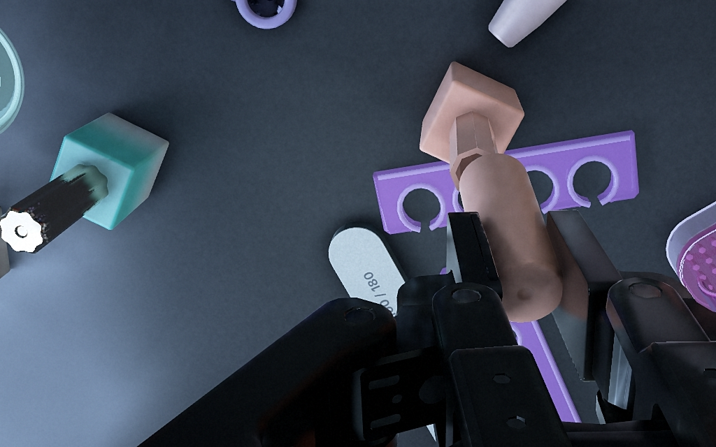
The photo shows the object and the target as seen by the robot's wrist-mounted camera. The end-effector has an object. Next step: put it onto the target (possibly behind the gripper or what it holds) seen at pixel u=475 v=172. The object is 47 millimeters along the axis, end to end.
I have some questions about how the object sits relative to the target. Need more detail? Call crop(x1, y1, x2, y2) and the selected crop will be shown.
crop(380, 130, 560, 310)
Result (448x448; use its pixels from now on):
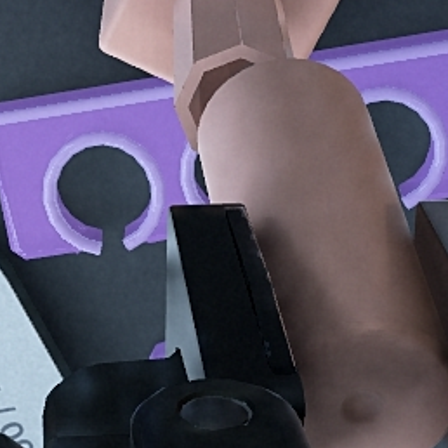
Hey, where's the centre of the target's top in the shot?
(239, 106)
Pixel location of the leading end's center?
(283, 134)
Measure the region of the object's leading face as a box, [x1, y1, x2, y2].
[197, 58, 369, 206]
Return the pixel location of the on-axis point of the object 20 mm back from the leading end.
(312, 236)
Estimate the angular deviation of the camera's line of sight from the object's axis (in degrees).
31
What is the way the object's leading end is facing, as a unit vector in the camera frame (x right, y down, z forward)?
[0.01, -0.53, 0.85]
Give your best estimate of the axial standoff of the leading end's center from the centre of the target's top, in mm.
3.7
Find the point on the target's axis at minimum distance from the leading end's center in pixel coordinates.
(240, 117)
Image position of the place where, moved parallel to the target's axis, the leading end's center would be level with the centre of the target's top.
(281, 123)
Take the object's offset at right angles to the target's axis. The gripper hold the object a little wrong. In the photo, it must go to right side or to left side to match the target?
Left side
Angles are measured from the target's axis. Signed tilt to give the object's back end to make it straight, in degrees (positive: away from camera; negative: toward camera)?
-12°
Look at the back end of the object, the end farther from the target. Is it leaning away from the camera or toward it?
Away
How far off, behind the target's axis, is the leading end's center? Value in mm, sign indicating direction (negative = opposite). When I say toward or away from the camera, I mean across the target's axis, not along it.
2.6
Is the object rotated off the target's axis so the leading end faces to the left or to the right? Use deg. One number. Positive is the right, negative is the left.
-3
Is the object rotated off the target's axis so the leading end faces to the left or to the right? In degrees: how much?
3° left
